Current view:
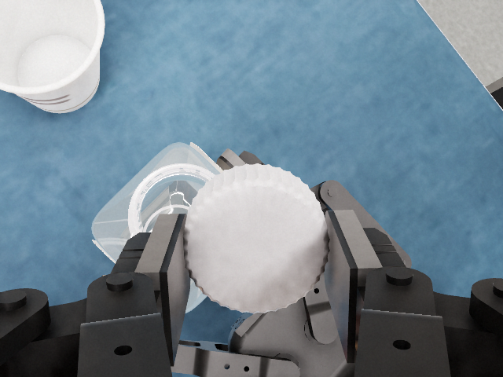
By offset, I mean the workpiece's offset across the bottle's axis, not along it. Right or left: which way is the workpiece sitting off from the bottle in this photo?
right

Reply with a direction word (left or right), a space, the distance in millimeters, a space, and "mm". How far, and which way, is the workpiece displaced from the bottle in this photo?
right 18.3 mm

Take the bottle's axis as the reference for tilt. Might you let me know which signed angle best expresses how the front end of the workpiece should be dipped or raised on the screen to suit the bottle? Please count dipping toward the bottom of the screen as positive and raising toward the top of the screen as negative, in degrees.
+26°

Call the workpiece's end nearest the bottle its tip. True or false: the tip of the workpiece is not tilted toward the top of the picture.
False

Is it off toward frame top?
No

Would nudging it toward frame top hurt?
No

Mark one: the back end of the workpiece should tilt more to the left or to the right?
right
